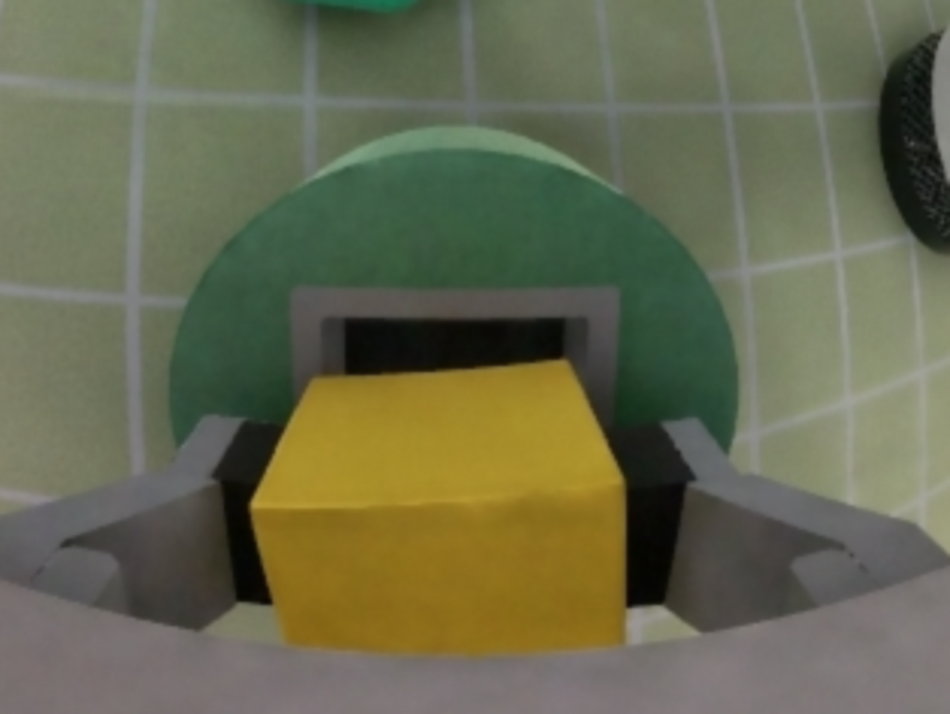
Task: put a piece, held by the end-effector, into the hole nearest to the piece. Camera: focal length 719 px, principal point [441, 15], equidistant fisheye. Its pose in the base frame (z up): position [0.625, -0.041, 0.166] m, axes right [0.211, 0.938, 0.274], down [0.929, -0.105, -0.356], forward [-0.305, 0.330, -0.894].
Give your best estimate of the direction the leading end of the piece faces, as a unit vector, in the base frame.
[-0.21, 0.34, -0.92]

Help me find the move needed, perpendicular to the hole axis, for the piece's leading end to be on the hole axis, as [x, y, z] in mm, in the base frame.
[-6.0, 1.2, 1.9]

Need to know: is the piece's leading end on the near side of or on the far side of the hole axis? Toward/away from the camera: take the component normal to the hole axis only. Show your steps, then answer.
Leading end at [450, 479], hole at [453, 438]
Gap along the axis ≈ 0.7 mm
Pushed straight in, it lands at [450, 477]
Its miss has a component of 38.4 px to the far side
Scale that way ≈ 6.01 px/mm
Offset = 38.4 / 6.01 = 6.4 mm
Answer: far side

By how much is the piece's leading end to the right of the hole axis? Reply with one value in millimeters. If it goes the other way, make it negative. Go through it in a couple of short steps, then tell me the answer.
Leading end at [450, 479], hole at [453, 438]
Gap along the axis ≈ 0.7 mm
Pushed straight in, it lands at [450, 477]
Its miss has a component of 2.9 px left
Scale that way ≈ 7.41 px/mm
Offset = 2.9 / 7.41 = 0.4 mm
Answer: -0.4

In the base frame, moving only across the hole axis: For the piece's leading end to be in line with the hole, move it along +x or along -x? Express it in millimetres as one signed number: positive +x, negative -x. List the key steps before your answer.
Move right ≈ 0.4 mm, along [0.22, 0.93, 0.29]
Move to the far side ≈ -6.4 mm, along [0.95, -0.14, -0.28]
x: 0.4 × 0.22 + -6.4 × 0.95 = -6.0 mm
Answer: -6.0

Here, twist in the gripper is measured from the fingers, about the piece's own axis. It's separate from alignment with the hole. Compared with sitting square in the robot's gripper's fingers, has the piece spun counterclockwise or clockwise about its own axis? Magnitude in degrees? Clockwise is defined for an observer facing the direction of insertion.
counterclockwise, 6°

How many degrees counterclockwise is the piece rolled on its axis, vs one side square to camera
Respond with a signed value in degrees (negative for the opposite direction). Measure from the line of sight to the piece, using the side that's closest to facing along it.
6

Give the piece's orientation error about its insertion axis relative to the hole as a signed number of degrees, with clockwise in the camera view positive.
-5°

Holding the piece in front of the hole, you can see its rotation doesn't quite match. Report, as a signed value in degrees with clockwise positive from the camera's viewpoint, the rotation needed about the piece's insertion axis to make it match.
+5 degrees
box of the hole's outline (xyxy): [319, 314, 590, 536]
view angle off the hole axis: 29°
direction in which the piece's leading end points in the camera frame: [0.02, 0.10, 1.00]
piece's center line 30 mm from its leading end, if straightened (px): [448, 621]
